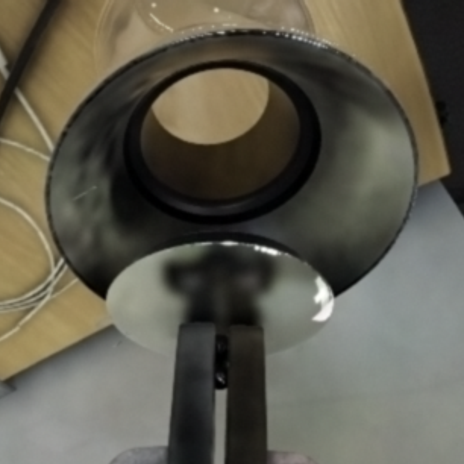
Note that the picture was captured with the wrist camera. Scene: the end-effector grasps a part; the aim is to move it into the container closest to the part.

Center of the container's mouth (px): x=241, y=213
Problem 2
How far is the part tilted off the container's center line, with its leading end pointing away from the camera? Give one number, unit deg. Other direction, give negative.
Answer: -7.6
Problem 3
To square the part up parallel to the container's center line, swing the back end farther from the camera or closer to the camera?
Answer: Closer
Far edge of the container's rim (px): x=255, y=322
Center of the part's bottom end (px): x=219, y=287
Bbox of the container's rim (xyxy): [56, 37, 414, 324]
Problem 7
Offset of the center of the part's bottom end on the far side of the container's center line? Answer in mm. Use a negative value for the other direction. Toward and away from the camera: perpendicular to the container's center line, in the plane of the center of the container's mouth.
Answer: 16.2
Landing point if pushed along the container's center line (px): x=217, y=269
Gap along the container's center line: 5.8 mm
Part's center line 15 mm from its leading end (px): x=219, y=345
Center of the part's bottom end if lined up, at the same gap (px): x=244, y=231
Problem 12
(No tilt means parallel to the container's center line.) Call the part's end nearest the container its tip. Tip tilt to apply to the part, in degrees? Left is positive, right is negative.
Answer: +6.5°
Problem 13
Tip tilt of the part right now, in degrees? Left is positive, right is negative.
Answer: -6.5°
